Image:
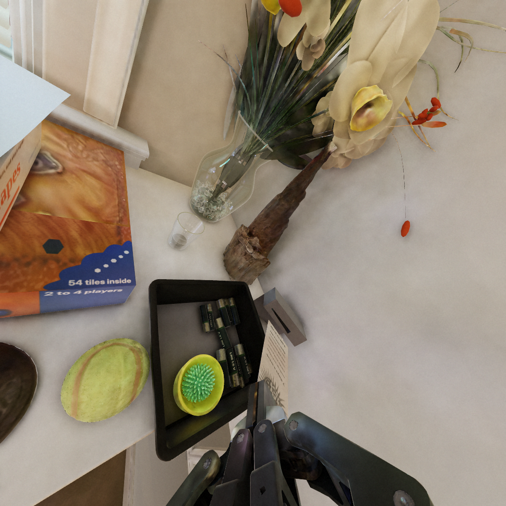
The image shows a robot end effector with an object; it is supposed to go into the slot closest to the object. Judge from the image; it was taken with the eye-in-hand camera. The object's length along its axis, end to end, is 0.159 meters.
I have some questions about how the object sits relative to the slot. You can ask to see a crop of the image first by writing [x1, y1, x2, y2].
[140, 230, 380, 470]
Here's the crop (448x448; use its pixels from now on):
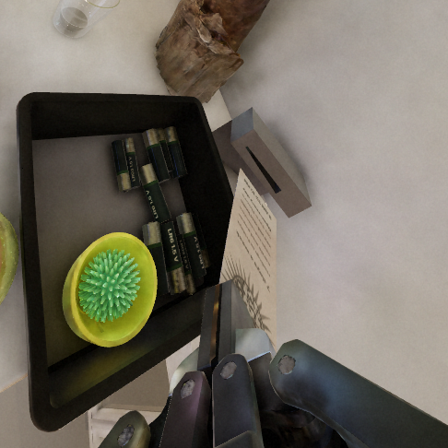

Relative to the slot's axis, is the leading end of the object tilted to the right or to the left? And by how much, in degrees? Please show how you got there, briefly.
Leading end at (258, 193)
50 mm back along its center line: (256, 224)
If it were straight, that would be at (261, 241)
The difference has a component of 3.7 px to the left
At about 1.42 px/mm, that's 3.7 / 1.42 = 2.6 mm
Its back end leans asin(2.6 / 50) = 3° that way, so its leading end points to the right
So: right, 3 degrees

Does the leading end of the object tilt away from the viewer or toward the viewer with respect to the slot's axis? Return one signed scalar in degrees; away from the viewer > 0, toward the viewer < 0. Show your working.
If it were straight, the object would be seen about 38° from end-on
It's seen about 24° from end-on
Its back end leans 38 - 24 = 14° toward the viewer, so its leading end points away from the viewer
So: 14

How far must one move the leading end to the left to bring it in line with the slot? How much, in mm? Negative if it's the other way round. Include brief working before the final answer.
Leading end at (258, 193), slot at (263, 169)
Gap along the axis ≈ 32.0 mm
Pushed straight in, it lands at (256, 170)
Its miss has a component of 7.0 px to the left
Scale that way ≈ 1.06 px/mm
Offset = 7.0 / 1.06 = 6.6 mm
So: -6.6
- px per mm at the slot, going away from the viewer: 0.9
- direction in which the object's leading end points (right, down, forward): [0.17, 0.01, 0.99]
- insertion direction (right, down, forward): [0.10, -0.23, 0.97]
